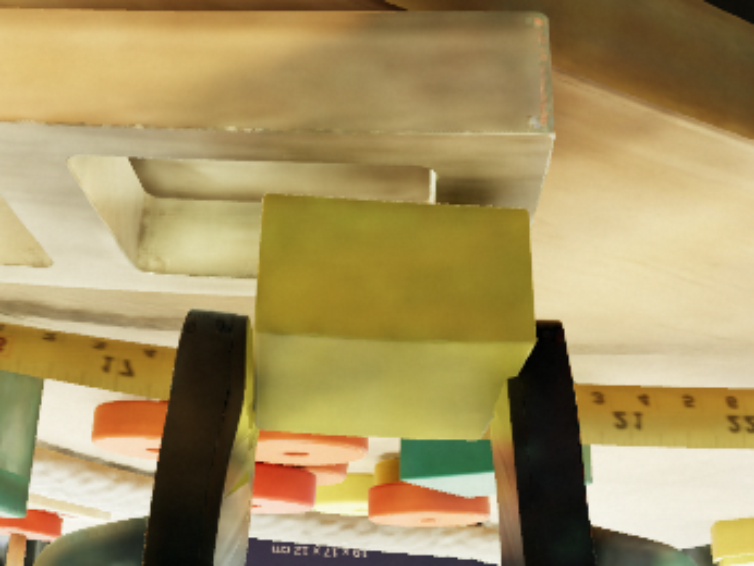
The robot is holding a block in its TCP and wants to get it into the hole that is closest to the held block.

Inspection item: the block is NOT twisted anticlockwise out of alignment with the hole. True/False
True

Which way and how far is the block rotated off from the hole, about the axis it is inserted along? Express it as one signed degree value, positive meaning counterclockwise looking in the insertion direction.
-7°

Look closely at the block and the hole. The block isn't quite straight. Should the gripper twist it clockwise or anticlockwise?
anticlockwise

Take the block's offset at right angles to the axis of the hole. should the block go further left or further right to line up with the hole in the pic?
further left

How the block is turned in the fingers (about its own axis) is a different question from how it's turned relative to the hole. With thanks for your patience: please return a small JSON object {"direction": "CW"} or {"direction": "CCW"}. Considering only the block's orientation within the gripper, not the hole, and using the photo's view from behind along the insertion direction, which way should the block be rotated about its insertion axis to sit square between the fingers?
{"direction": "CCW"}

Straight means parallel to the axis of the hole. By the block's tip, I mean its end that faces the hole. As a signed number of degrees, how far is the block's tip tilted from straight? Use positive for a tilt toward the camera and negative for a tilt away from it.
-7°

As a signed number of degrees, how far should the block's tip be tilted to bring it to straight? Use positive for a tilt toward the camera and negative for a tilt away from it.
+7°

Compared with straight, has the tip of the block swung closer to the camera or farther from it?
farther
